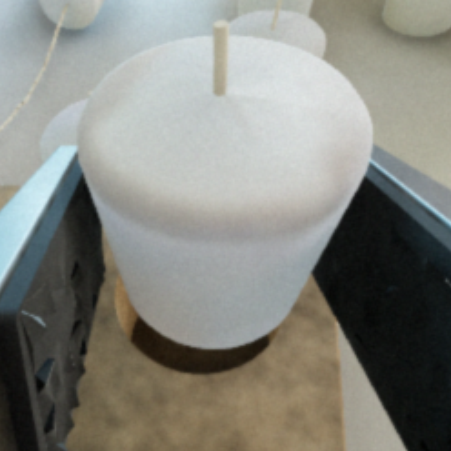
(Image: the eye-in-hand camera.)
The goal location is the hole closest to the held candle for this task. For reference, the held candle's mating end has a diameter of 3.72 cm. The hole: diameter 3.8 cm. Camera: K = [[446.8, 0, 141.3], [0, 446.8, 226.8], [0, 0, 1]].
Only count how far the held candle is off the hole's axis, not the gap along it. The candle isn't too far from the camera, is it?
No, it isn't.
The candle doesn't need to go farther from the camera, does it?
Yes, it does.
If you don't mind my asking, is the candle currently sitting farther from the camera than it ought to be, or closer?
closer
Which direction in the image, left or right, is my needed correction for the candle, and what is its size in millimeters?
Left, 2.2 mm
